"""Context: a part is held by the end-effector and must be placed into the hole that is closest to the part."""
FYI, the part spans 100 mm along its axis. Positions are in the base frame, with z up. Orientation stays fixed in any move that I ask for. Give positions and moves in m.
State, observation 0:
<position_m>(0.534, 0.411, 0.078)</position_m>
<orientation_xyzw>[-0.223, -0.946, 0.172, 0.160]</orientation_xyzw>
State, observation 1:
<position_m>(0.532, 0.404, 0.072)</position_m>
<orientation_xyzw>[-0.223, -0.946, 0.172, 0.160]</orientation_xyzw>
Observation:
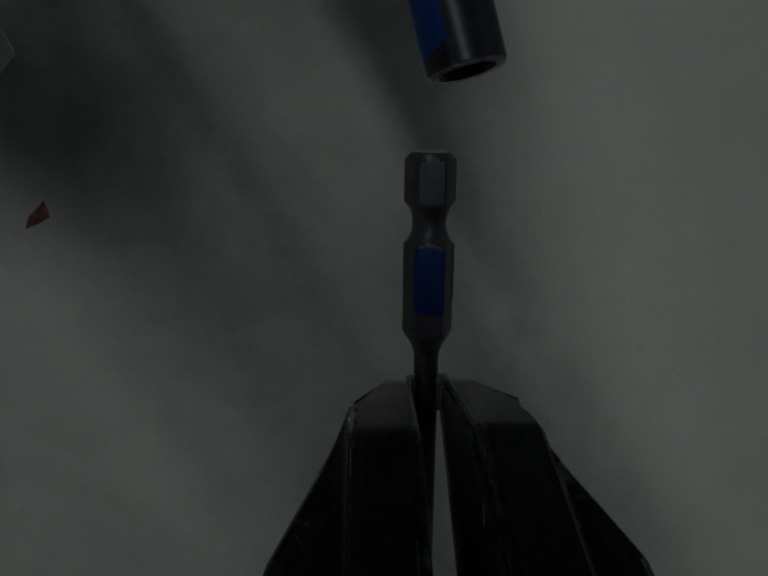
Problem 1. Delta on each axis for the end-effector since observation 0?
(-0.002, -0.007, -0.006)
